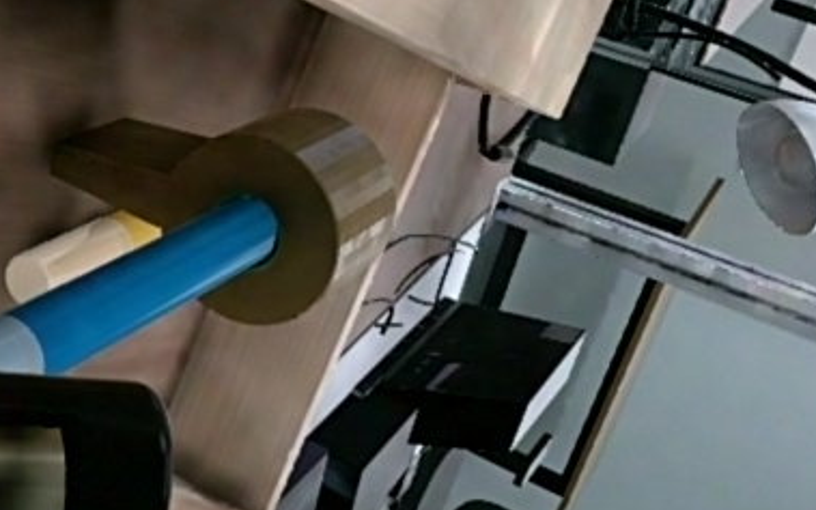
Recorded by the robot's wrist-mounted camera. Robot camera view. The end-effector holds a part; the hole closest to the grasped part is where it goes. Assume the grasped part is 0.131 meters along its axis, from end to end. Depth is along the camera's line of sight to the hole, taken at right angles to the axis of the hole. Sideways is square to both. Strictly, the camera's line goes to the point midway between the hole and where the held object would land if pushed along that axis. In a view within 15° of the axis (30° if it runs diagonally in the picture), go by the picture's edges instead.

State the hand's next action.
Move the part 4.7 mm farther from the camera. Then guide it straight in.
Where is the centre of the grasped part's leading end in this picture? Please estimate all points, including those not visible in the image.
(253, 225)
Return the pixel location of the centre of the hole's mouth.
(244, 232)
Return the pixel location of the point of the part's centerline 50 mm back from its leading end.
(136, 287)
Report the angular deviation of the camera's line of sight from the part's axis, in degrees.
32 degrees
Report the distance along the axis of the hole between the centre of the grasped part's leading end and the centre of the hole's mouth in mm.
2.8 mm
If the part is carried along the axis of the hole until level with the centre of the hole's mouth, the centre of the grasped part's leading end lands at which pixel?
(259, 222)
